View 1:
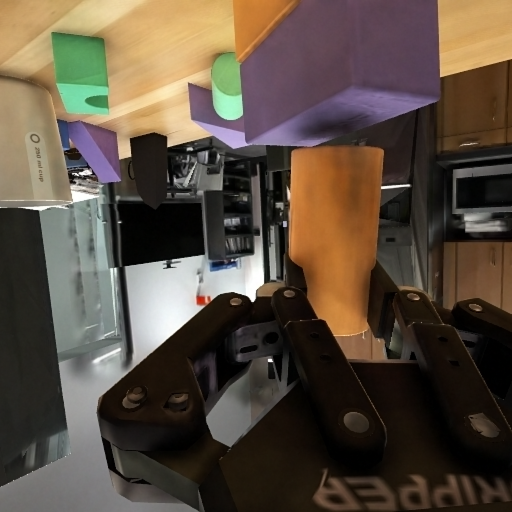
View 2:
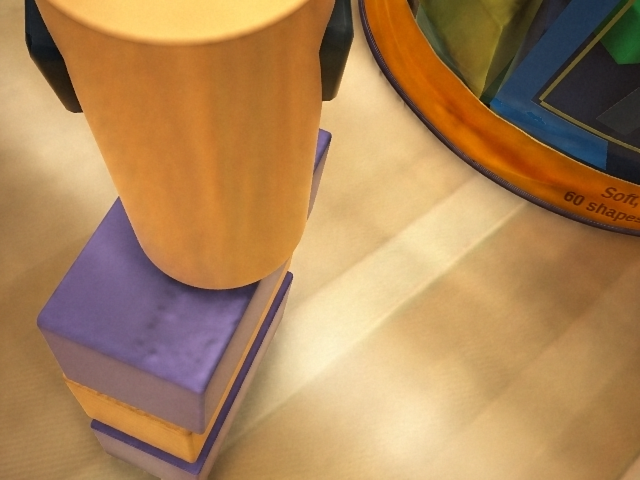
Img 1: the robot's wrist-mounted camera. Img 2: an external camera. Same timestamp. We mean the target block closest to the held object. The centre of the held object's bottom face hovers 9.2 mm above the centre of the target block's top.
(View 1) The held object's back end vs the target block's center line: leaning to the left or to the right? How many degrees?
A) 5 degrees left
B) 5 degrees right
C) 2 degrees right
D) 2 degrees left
A

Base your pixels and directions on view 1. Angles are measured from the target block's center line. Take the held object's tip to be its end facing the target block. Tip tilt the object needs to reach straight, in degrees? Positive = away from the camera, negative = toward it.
+4°

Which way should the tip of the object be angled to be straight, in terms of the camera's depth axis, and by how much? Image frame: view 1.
Away from the camera, 4°

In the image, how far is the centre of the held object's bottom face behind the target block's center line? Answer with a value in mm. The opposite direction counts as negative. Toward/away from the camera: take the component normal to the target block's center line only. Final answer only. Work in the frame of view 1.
4.9

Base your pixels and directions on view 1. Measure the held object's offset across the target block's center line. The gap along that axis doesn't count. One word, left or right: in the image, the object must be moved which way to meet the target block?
left

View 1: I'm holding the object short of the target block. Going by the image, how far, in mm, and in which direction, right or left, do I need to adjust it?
3.7 mm, left
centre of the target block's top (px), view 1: [326, 126]
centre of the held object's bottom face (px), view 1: [336, 150]
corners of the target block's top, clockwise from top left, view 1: [244, 144], [353, 88], [442, 100], [311, 147]
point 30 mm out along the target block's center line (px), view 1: [329, 200]
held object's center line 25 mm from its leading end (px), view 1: [333, 209]
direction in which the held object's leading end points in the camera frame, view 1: [0.01, -0.98, -0.18]
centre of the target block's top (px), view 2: [200, 214]
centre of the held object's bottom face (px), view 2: [221, 208]
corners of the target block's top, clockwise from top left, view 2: [197, 76], [334, 131], [205, 394], [31, 319]
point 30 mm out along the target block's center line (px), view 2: [198, 133]
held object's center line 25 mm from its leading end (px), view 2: [213, 146]
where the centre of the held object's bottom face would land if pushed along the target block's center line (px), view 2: [221, 228]
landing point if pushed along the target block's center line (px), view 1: [335, 128]
